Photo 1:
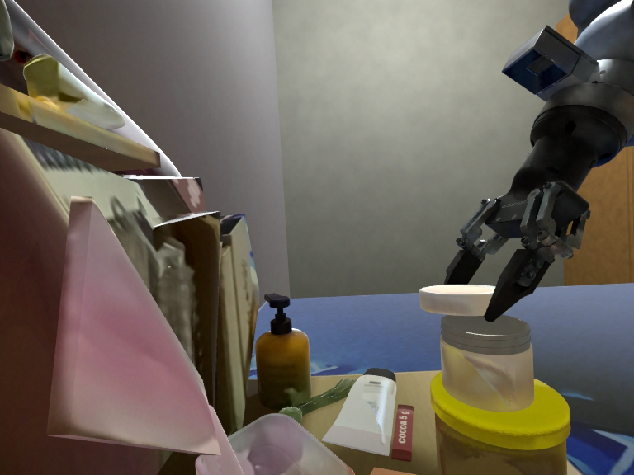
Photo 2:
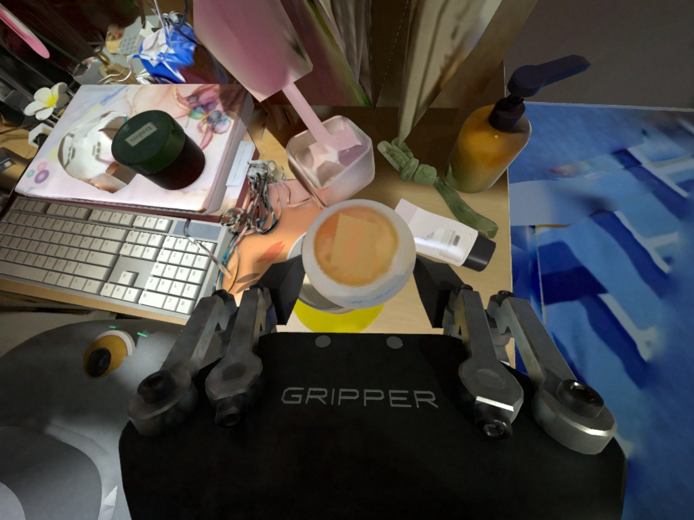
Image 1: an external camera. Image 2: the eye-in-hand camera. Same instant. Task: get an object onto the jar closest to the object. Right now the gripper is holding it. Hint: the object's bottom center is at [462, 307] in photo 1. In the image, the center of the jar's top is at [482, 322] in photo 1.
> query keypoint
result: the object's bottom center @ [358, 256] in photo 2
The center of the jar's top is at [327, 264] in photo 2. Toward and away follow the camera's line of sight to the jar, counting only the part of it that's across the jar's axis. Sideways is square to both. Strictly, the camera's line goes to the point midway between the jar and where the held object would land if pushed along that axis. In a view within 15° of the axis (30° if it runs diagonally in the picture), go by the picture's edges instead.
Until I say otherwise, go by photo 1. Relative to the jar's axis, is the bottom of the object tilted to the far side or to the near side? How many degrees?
4° to the near side

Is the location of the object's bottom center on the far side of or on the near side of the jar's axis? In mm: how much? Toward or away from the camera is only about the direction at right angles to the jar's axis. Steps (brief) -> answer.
Photo 1: bottom at [462, 307], jar at [482, 322]
Photo 2: bottom at [358, 256], jar at [327, 264]
Let g be the gap along the axis, d the offset away from photo 1's camera, and s the offset to the right in photo 1
s ≈ -14.7 mm
In photo 1 it looks 11.0 mm out along the axis: 0.96 g + 0.28 d + 0.01 s = 11.0
In photo 2 it looks -8.9 mm out along the axis: 0.33 g - 0.89 d - 0.3 s = -8.9
Solving: g = 6.5 mm, d = 17.4 mm
Answer: 17.4 mm to the far side
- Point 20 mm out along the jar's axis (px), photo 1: [481, 297]
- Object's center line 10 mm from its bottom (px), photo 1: [461, 295]
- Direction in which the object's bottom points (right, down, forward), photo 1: [0.05, 1.00, -0.04]
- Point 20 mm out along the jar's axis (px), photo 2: [320, 256]
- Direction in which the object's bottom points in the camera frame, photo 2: [0.05, 0.27, 0.96]
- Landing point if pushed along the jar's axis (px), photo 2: [359, 259]
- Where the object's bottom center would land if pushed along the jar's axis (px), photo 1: [462, 315]
